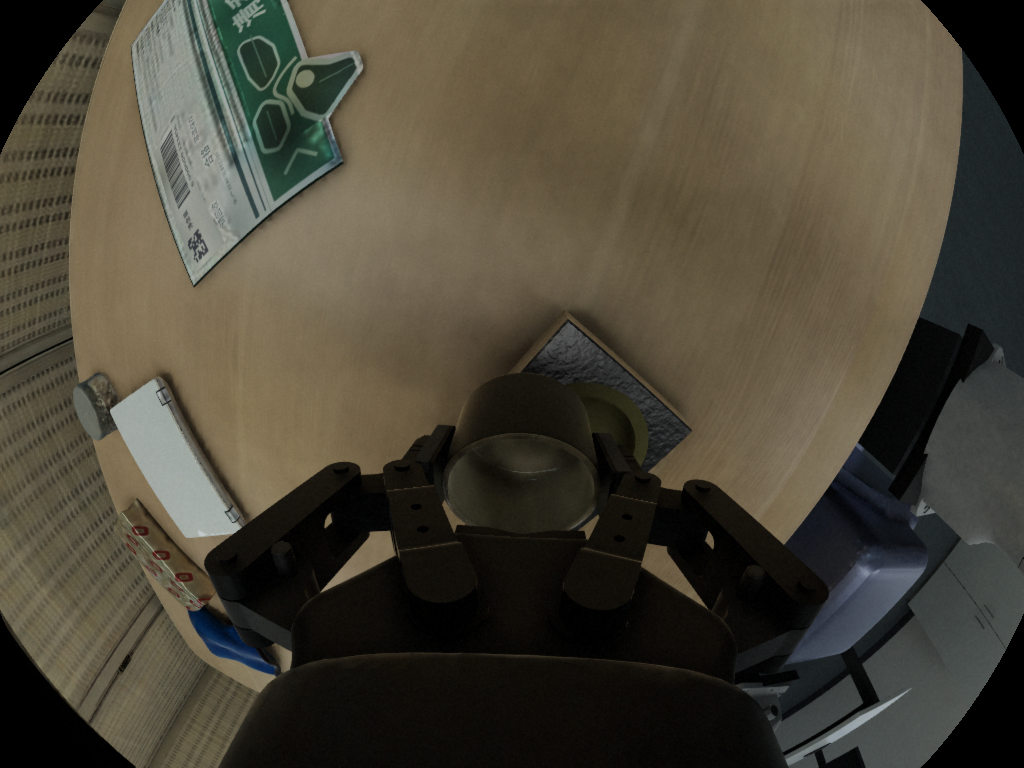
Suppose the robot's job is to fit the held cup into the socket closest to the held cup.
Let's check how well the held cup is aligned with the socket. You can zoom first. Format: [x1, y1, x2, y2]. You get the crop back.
[380, 200, 750, 570]
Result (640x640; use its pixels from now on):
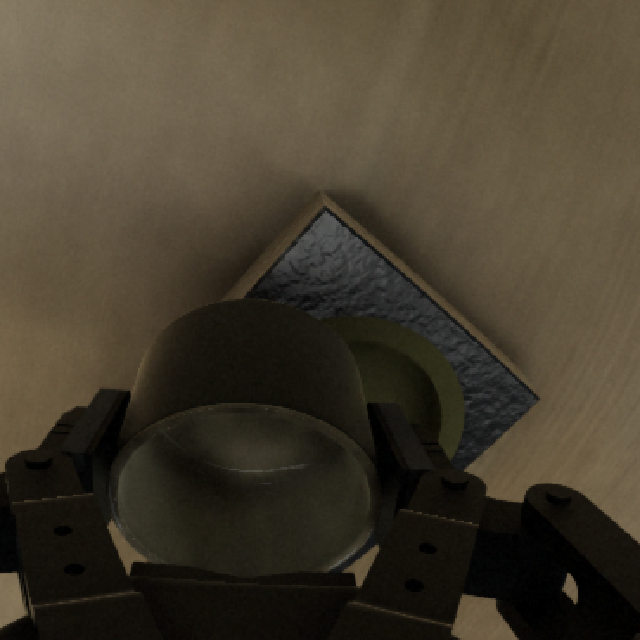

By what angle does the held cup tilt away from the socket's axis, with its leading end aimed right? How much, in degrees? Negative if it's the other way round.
+1

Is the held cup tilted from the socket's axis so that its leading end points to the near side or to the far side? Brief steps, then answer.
If it were straight, the held cup would be seen about 29° from end-on
It's seen about 38° from end-on
Its back end leans 38 - 29 = 9° to the far side, so its leading end points to the near side
Final answer: near side

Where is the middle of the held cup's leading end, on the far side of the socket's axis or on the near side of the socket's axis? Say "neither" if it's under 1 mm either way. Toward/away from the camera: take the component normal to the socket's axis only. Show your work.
Leading end at (248, 393), socket at (344, 430)
Gap along the axis ≈ 20.2 mm
Pushed straight in, it lands at (250, 357)
Its miss has a component of 81.2 px to the near side
Scale that way ≈ 3.09 px/mm
Offset = 81.2 / 3.09 = 26.3 mm
Final answer: near side

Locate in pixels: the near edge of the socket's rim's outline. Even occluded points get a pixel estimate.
(339, 339)

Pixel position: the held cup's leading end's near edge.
(234, 297)

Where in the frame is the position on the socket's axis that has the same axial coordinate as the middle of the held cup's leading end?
(351, 470)

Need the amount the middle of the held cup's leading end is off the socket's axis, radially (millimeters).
36.0 mm
